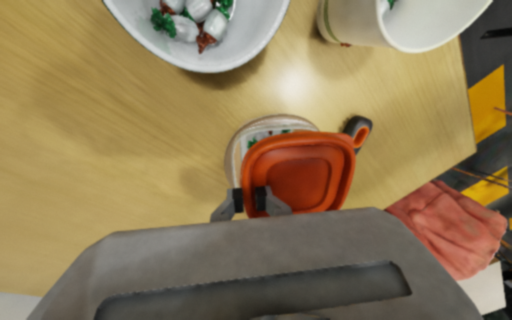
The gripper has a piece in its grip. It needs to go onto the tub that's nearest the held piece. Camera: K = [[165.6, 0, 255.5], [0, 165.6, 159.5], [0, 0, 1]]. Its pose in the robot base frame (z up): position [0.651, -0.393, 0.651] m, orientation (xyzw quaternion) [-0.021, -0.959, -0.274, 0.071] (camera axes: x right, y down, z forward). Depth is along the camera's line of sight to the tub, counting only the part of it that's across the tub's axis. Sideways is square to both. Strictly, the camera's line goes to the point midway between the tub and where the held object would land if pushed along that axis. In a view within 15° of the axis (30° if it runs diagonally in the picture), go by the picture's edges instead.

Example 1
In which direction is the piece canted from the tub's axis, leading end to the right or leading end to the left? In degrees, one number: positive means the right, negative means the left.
0
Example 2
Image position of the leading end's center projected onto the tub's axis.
[284, 184]
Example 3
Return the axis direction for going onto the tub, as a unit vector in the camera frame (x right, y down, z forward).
[-0.15, -0.52, 0.84]
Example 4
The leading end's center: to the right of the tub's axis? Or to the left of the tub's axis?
Right
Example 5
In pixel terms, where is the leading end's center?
[296, 181]
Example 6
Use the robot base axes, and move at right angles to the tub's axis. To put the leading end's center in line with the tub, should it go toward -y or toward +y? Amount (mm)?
+y, 2.0 mm
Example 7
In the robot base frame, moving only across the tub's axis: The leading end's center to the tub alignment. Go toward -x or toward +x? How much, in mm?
+x, 13.3 mm
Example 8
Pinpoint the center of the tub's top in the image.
[278, 170]
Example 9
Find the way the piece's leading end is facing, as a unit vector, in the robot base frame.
[-0.03, 0.05, -1.00]
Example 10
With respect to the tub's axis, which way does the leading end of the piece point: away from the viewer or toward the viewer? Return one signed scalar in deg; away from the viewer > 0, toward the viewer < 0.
4
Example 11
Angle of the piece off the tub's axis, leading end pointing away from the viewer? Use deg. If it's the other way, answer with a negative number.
4
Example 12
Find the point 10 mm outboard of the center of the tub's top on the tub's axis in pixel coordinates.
[280, 175]
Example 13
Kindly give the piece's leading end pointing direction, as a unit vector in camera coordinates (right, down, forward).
[-0.11, -0.48, 0.87]
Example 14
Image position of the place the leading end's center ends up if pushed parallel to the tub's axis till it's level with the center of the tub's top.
[289, 168]
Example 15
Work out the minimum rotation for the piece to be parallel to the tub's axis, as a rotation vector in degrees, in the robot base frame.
[-3, -2, 0]
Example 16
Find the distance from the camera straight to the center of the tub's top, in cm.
19.8 cm
